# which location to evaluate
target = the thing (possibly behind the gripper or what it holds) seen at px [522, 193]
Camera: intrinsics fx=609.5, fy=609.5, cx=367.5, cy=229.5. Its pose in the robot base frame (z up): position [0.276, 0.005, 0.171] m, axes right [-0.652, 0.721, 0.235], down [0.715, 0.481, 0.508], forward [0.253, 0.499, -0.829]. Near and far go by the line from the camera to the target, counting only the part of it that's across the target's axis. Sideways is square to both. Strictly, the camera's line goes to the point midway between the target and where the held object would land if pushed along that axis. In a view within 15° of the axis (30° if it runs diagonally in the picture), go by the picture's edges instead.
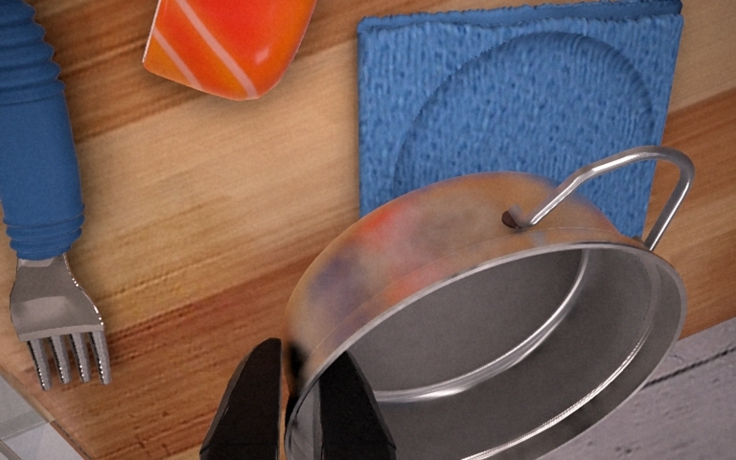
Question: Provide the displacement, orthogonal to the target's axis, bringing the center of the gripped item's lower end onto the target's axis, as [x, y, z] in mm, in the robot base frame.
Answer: [-33.1, 25.7, 0.0]
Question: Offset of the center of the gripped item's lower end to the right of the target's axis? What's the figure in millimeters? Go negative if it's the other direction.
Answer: -38
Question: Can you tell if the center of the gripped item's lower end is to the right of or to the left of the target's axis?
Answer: left
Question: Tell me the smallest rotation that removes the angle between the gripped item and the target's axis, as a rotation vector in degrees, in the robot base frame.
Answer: [10, -7, 0]
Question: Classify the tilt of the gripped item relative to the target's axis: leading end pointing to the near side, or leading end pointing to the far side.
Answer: near side
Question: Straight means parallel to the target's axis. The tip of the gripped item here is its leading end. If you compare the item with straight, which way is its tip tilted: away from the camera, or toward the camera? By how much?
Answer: Toward the camera, 11 degrees
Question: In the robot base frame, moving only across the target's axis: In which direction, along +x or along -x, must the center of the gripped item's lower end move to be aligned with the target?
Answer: -x
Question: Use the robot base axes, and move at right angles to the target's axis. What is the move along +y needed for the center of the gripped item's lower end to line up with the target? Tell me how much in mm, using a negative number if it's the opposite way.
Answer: 26
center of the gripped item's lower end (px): [444, 299]
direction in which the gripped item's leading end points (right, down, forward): [-0.28, -0.66, 0.69]
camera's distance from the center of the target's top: 21.1 cm
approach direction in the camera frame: [-0.23, -0.51, 0.83]
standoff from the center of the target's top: 39 mm
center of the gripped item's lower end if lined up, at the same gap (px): [585, 257]
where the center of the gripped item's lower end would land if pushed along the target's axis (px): [403, 227]
